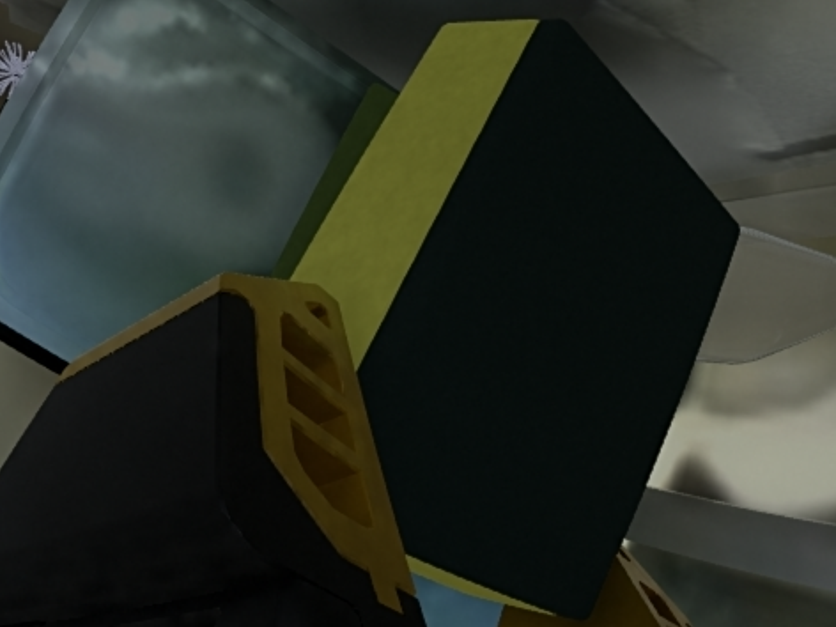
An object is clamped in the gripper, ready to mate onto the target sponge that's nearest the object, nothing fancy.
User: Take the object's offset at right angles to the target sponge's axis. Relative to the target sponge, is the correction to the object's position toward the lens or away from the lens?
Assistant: Away from the lens
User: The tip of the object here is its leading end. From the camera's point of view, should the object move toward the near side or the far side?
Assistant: Toward the far side.
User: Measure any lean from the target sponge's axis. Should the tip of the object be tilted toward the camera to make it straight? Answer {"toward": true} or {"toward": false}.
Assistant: {"toward": false}
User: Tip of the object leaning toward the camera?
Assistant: Yes
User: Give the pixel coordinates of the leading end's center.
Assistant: (470, 318)
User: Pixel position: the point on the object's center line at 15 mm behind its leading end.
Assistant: (525, 321)
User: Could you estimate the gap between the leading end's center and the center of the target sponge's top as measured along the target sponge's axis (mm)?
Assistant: 48.6 mm
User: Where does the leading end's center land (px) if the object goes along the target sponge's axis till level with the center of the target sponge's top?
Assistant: (376, 312)
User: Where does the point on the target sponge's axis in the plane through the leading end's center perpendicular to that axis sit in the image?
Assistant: (516, 319)
